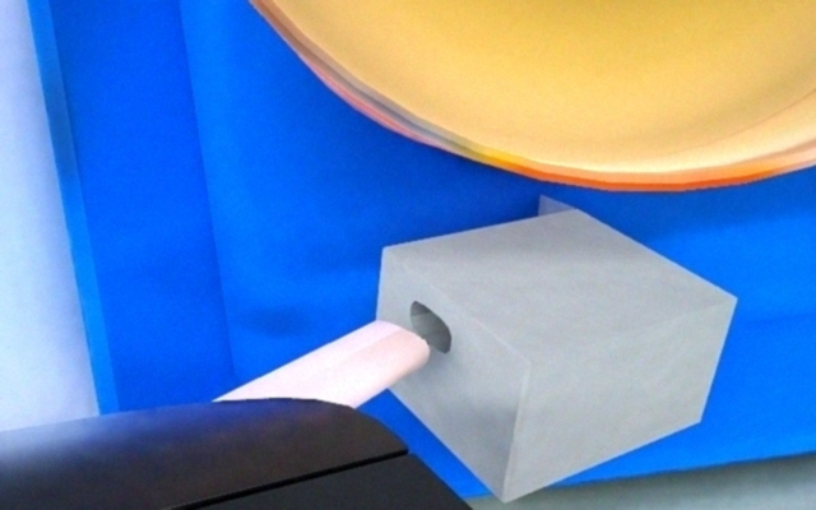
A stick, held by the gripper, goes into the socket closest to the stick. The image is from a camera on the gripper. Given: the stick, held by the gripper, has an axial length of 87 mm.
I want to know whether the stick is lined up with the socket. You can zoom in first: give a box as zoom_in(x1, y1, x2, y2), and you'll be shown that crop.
zoom_in(180, 110, 580, 510)
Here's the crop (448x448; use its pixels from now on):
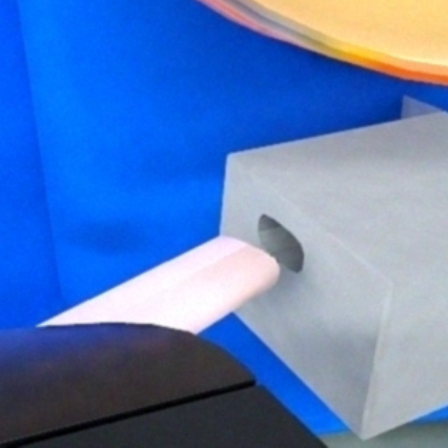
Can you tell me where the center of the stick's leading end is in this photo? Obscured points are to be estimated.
[250, 258]
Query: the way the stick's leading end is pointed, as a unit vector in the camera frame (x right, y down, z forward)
[0.49, -0.19, 0.85]
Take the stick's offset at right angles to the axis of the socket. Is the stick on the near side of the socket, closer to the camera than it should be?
Yes
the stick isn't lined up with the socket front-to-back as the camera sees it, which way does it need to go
back, away from the camera
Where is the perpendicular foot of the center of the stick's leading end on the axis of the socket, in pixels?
[238, 254]
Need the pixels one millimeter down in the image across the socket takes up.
6.3
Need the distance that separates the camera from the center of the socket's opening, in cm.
15.8 cm
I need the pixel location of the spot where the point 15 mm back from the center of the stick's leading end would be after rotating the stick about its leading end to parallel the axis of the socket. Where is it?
[164, 281]
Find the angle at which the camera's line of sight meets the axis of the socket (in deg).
58
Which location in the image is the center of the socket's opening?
[280, 243]
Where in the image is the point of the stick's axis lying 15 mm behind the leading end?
[197, 287]
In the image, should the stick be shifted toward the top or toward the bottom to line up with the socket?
Toward the top
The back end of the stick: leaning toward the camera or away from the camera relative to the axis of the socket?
Toward
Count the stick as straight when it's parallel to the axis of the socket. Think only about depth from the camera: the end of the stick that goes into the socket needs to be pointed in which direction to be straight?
Toward the camera
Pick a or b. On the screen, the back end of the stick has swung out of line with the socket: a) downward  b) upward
a
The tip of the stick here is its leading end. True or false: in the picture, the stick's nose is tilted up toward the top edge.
True
